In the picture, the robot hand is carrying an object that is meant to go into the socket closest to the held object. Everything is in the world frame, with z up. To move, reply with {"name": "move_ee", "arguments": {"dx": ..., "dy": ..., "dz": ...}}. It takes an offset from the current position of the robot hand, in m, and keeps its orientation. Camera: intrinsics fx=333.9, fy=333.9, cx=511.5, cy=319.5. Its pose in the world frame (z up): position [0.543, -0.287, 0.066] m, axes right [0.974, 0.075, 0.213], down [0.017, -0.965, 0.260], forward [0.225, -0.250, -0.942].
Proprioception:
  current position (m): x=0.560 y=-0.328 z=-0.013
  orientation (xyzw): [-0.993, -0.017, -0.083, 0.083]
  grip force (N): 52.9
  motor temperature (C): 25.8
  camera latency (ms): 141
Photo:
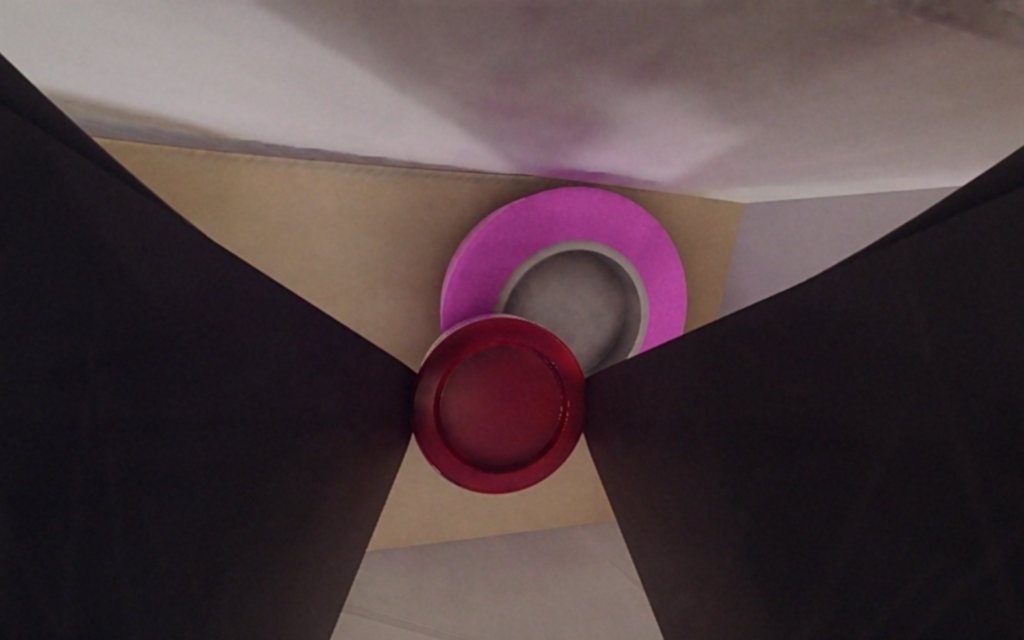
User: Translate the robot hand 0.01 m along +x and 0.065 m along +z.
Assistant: {"name": "move_ee", "arguments": {"dx": 0.010, "dy": 0.000, "dz": 0.065}}

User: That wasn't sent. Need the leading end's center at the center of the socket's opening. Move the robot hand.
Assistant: {"name": "move_ee", "arguments": {"dx": 0.024, "dy": 0.018, "dz": -0.005}}

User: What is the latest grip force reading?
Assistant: 52.9 N
